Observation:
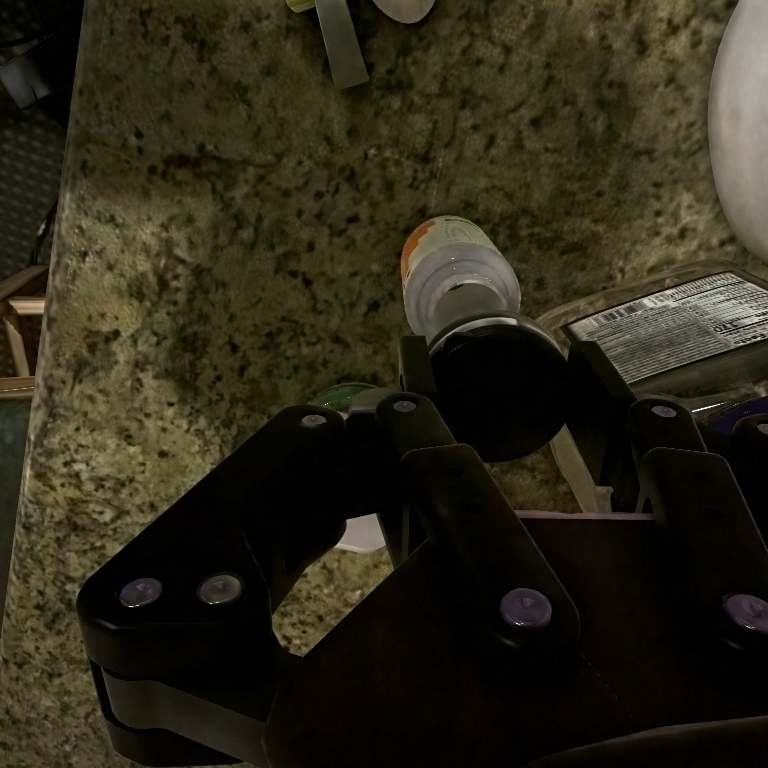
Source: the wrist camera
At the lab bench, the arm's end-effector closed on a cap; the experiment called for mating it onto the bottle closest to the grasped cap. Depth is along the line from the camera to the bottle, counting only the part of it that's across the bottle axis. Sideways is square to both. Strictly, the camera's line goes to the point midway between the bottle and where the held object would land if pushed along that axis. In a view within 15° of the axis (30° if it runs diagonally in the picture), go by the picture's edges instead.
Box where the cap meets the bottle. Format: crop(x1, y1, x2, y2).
crop(310, 170, 650, 510)
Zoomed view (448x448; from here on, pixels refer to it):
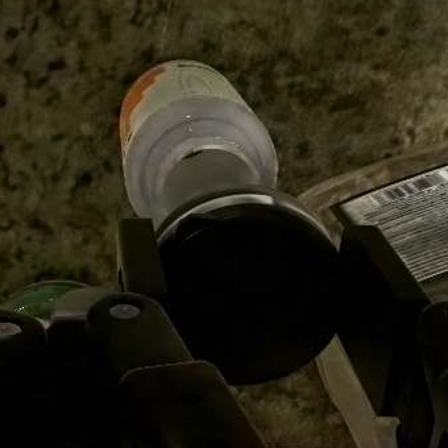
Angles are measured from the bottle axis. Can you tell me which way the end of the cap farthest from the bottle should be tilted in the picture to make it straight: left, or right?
Right
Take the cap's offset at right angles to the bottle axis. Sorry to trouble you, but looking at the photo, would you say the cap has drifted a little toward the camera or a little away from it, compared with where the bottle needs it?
toward
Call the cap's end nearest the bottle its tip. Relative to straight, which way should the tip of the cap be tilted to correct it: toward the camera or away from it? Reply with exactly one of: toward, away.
away
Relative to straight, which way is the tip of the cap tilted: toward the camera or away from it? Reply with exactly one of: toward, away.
toward
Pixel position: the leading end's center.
(237, 272)
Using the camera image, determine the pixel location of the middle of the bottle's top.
(209, 196)
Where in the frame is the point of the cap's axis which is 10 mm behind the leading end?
(243, 295)
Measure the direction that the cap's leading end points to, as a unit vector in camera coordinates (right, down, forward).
[0.02, -0.47, 0.88]
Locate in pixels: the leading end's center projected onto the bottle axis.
(253, 307)
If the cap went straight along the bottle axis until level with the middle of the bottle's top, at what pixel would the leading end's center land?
(197, 169)
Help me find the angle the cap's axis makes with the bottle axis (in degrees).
5
